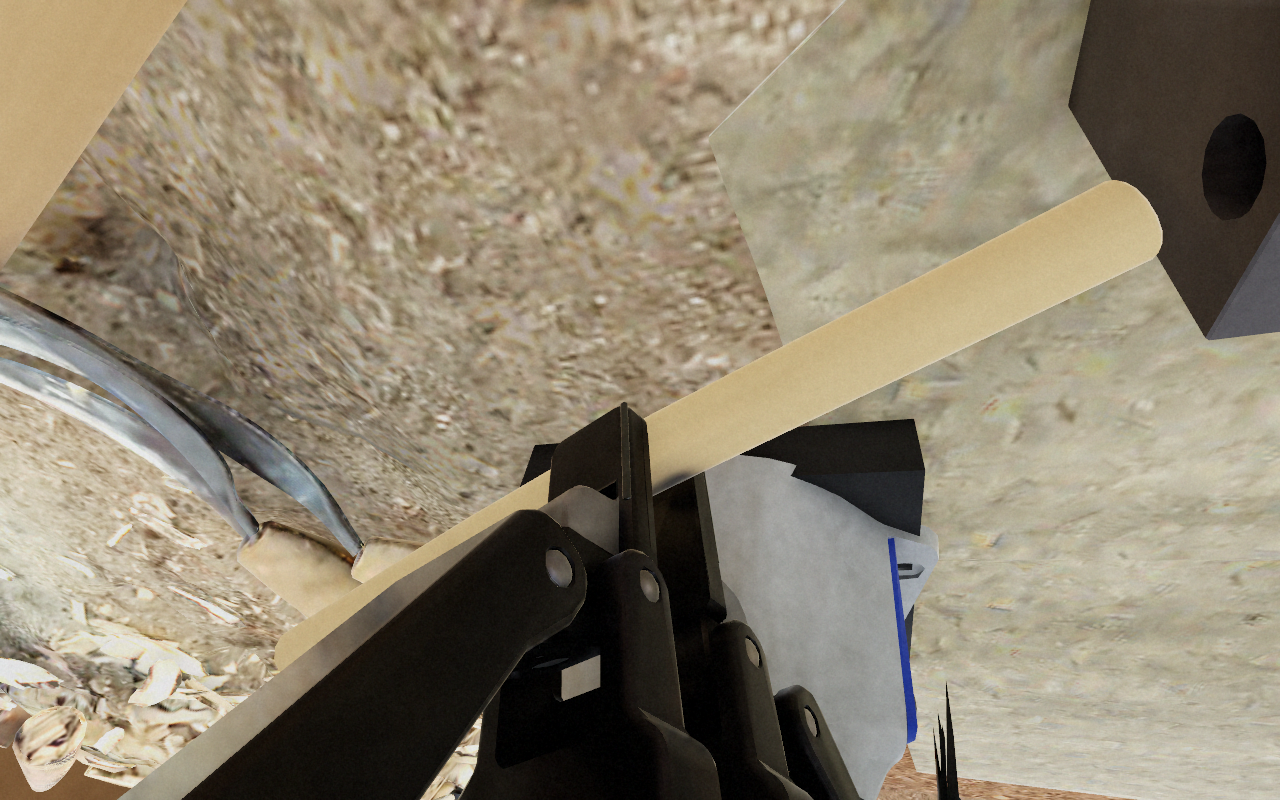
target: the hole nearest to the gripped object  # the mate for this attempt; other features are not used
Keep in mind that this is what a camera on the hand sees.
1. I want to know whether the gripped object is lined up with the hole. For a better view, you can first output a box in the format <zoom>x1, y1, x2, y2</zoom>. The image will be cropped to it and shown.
<zoom>720, 0, 1280, 560</zoom>
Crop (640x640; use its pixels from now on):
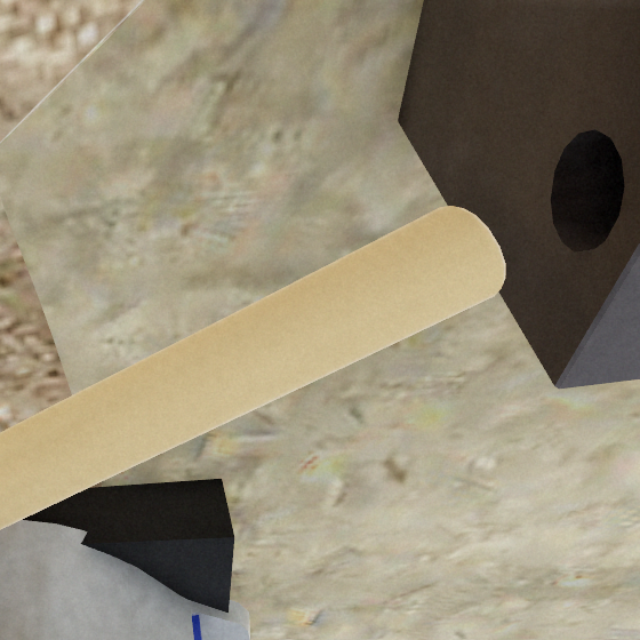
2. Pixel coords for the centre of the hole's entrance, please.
x=584, y=193
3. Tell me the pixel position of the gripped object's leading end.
x=478, y=245
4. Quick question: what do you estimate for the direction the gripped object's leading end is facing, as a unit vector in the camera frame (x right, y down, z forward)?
[0.79, -0.46, -0.41]
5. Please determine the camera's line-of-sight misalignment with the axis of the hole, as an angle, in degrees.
64
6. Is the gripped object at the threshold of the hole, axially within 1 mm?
no
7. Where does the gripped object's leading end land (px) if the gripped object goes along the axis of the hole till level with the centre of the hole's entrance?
x=607, y=221
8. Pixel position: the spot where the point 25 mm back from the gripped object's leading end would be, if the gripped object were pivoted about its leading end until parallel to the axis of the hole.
x=270, y=284
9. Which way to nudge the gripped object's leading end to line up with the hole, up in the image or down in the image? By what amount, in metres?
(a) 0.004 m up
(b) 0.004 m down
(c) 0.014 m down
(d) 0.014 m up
a
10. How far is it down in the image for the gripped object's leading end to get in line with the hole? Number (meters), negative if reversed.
-0.004
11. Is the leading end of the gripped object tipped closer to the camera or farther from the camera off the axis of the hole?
closer
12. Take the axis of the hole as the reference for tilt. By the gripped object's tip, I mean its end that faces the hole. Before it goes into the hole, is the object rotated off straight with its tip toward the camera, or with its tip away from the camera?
It's rotated with its tip toward the camera.
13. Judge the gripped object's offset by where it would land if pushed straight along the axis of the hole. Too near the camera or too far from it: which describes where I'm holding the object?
Too near the camera.
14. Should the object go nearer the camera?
No
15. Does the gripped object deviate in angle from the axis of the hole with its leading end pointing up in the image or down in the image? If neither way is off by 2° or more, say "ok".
up
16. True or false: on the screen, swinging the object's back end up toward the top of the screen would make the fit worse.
False
